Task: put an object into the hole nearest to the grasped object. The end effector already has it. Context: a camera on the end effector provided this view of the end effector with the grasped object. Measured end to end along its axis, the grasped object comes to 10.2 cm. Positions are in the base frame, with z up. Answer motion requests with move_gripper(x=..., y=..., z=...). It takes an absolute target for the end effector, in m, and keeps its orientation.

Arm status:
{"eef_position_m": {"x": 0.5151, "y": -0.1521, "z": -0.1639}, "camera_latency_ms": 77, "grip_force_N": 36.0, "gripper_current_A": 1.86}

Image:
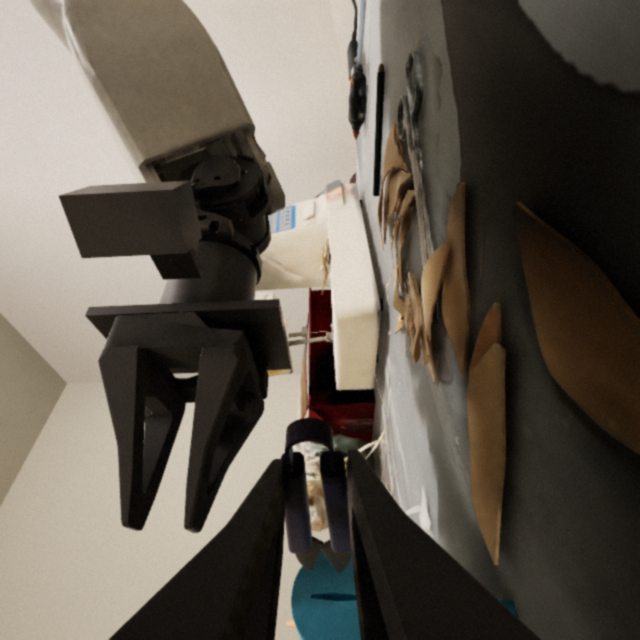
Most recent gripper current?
1.86 A
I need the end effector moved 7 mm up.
move_gripper(x=0.5151, y=-0.1521, z=-0.1569)
